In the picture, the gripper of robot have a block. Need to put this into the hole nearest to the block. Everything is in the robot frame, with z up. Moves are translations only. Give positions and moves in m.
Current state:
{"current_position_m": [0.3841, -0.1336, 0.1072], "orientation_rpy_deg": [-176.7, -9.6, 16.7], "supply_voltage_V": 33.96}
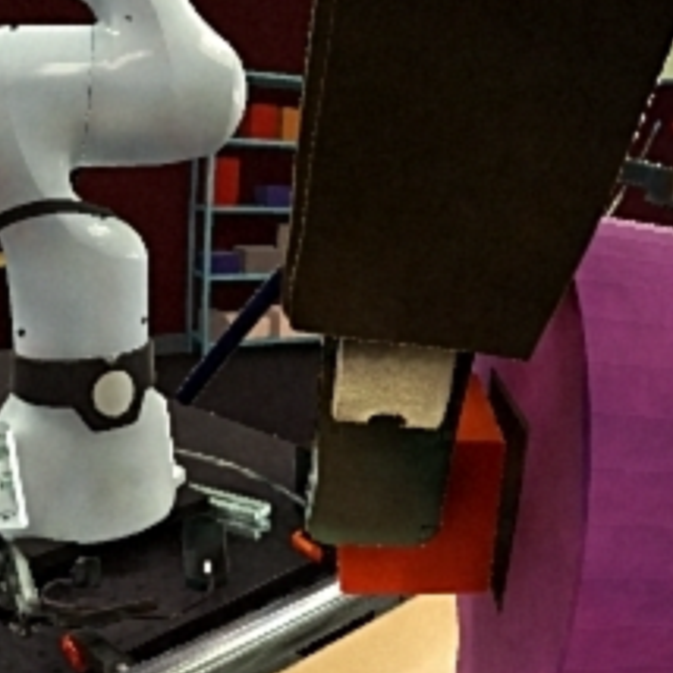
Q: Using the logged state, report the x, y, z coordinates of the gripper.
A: [0.3841, -0.1336, 0.1072]

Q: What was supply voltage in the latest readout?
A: 33.96 V
